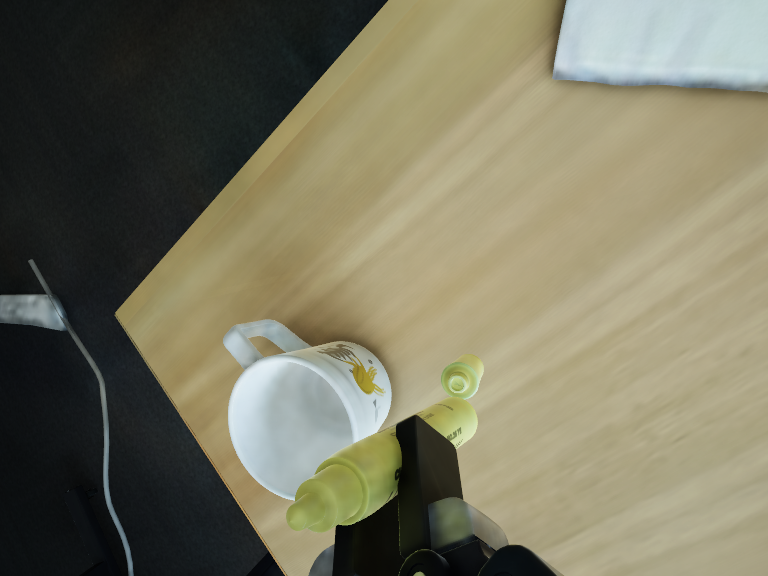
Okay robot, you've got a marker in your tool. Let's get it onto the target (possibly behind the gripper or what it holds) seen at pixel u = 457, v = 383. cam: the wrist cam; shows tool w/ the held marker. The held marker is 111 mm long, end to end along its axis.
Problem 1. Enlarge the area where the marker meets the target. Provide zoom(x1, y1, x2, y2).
zoom(400, 350, 540, 490)
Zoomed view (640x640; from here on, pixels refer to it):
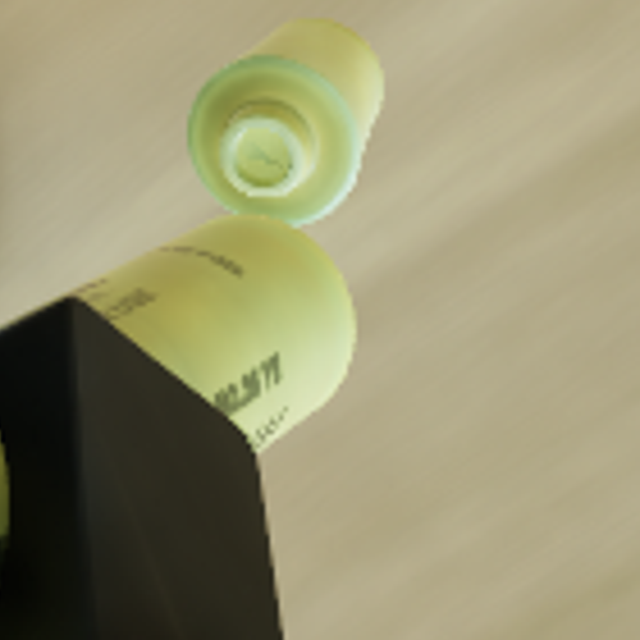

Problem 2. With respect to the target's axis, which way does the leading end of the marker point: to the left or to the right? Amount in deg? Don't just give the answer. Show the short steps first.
Leading end at (258, 315)
50 mm back along its center line: (37, 451)
If it were straight, that would be at (94, 582)
The difference has a component of 63.0 px to the left
At about 14.23 px/mm, that's 63.0 / 14.23 = 4.4 mm
Its rear end leans asin(4.4 / 50) = 5° that way, so its leading end points to the right
Answer: Right, 5°

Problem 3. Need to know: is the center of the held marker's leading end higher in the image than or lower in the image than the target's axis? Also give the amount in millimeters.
Lower, 3.8 mm

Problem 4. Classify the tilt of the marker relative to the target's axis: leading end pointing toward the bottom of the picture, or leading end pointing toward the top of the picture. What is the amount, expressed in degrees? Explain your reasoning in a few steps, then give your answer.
Leading end at (258, 315)
50 mm back along its center line: (37, 451)
If it were straight, that would be at (94, 582)
The difference has a component of 113.6 px toward the top of the picture
At about 13.93 px/mm, that's 113.6 / 13.93 = 8.2 mm
Its rear end leans asin(8.2 / 50) = 9° that way, so its leading end points toward the bottom of the picture
Answer: Down, 9°

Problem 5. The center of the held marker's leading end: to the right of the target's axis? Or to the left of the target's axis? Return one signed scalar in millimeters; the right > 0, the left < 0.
7.2

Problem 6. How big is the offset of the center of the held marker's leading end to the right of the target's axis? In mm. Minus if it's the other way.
7.2

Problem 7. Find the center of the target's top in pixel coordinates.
(264, 152)

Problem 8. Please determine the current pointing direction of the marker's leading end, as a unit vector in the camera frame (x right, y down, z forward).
[0.44, 0.06, 0.90]

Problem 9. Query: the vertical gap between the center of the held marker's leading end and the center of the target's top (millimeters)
34.0 mm

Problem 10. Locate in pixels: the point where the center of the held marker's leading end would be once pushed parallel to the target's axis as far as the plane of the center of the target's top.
(332, 195)

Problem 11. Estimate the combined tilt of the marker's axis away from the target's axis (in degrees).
11°

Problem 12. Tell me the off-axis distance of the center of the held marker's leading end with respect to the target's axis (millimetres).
8.1 mm
